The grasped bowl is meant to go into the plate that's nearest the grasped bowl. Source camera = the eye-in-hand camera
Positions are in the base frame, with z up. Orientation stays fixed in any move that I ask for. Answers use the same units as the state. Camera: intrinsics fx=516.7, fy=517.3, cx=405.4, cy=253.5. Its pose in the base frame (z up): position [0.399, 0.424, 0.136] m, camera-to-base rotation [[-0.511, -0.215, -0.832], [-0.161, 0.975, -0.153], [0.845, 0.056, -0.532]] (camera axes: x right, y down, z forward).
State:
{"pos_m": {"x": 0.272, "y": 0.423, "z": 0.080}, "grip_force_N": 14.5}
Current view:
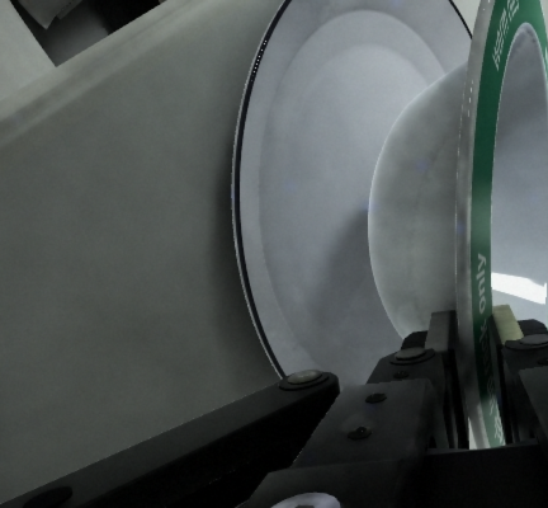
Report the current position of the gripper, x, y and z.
{"x": 0.272, "y": 0.423, "z": 0.080}

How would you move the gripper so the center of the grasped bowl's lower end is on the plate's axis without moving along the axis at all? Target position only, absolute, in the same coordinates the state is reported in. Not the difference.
{"x": 0.248, "y": 0.407, "z": 0.080}
